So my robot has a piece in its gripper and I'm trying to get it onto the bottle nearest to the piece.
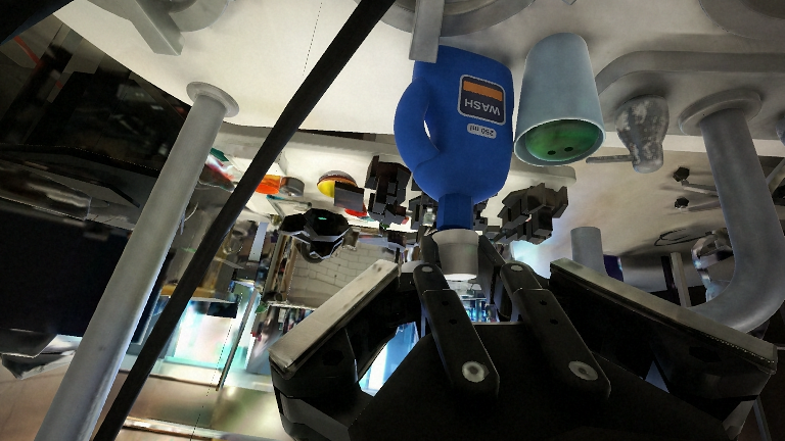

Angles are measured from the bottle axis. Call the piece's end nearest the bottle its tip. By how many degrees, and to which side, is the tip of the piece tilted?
7° to the left

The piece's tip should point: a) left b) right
b
